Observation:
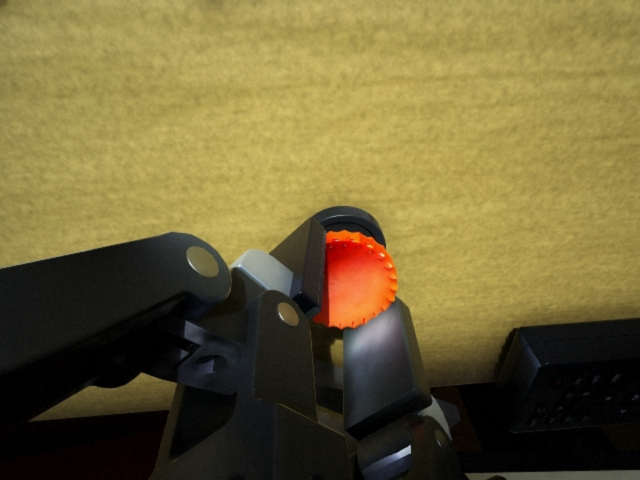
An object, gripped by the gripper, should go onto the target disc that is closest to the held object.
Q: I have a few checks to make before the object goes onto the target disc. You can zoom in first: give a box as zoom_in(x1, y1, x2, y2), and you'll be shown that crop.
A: zoom_in(230, 150, 460, 380)
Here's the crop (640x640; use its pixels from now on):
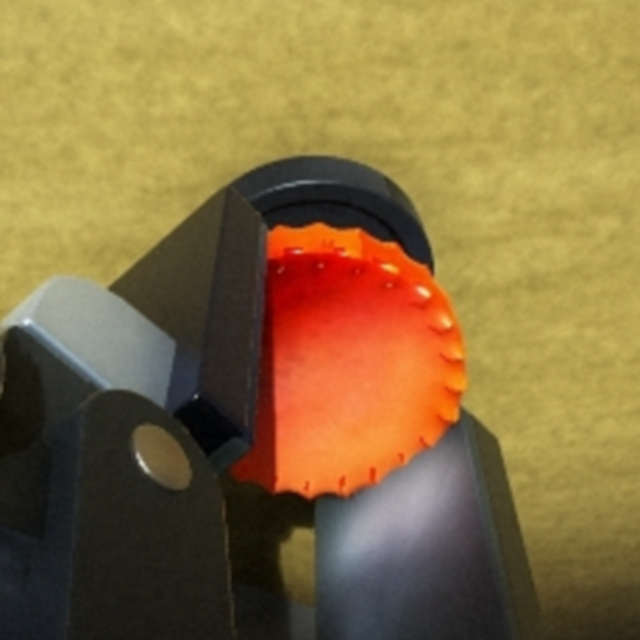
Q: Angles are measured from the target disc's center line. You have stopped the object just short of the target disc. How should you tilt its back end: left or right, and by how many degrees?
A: Right, 6°
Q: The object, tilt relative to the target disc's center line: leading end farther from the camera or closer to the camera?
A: Farther
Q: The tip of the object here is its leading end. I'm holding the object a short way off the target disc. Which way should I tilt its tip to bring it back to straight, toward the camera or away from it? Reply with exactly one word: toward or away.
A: toward
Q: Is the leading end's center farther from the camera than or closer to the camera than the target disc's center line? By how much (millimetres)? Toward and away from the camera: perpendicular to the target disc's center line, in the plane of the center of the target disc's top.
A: 7 mm closer
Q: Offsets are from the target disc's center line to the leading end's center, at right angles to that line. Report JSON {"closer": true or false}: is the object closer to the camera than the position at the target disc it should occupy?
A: {"closer": true}
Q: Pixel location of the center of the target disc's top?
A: (312, 287)
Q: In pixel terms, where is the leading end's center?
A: (314, 350)
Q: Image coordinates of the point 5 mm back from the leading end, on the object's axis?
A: (313, 376)
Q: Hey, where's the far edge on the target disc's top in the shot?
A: (327, 378)
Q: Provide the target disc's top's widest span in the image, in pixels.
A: 249
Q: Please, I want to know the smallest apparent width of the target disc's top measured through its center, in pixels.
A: 197
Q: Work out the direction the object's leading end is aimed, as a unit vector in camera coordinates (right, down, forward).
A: [0.06, -0.47, 0.88]
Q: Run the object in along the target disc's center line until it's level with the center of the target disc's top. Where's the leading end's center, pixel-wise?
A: (297, 247)
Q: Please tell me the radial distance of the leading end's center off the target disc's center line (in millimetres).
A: 7
